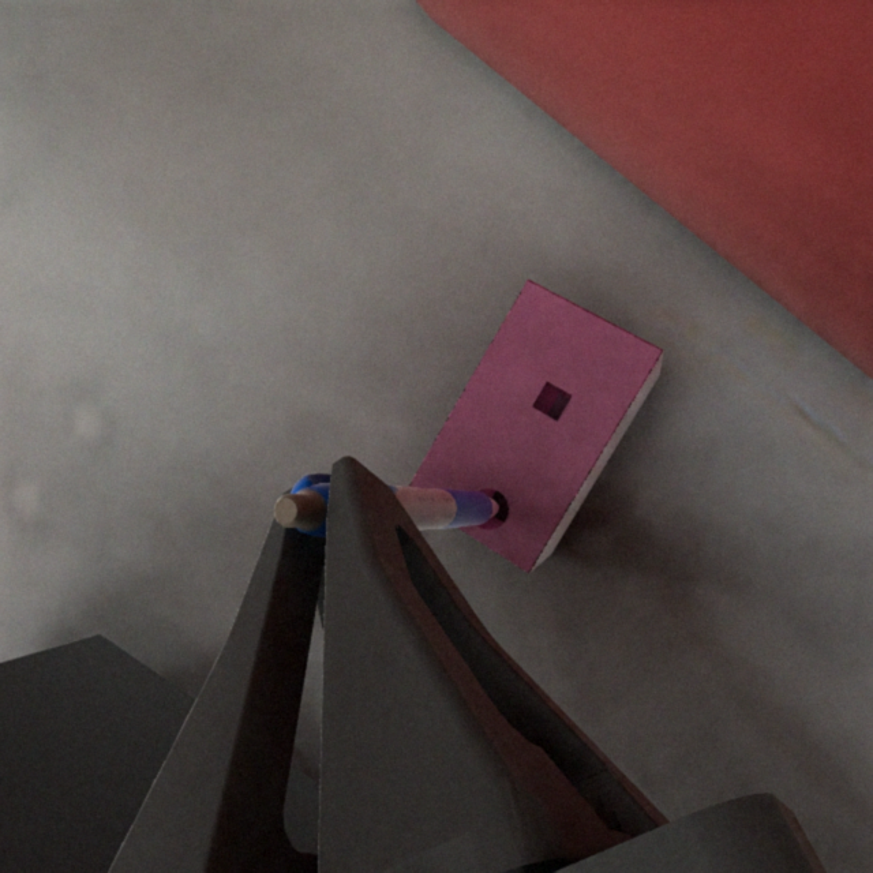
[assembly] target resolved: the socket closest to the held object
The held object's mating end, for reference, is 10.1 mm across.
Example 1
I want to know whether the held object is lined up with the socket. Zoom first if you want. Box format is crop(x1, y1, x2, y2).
crop(430, 440, 570, 580)
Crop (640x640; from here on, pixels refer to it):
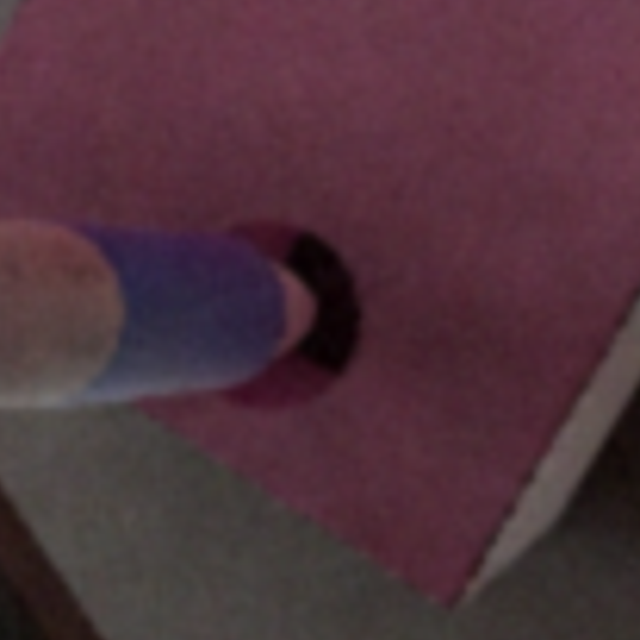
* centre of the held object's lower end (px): (286, 309)
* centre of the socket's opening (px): (266, 315)
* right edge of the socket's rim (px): (361, 316)
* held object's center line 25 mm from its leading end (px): (198, 309)
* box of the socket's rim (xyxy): [175, 220, 359, 410]
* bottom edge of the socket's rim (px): (267, 412)
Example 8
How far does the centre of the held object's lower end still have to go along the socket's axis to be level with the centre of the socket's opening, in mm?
Can't tell exactly from nearly end-on: probably 0 to 21 mm. A look from the side would help.
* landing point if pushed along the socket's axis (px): (294, 307)
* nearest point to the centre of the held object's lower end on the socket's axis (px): (258, 317)
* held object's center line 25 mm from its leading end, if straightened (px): (210, 326)
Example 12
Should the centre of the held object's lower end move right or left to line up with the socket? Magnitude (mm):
2 mm left
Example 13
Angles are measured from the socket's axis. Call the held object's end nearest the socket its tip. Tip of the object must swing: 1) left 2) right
1
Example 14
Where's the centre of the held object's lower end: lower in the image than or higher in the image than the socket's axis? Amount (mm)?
1 mm higher
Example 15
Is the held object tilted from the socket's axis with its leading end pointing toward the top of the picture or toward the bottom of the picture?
down
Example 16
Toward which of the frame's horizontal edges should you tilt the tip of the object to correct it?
Toward the top edge
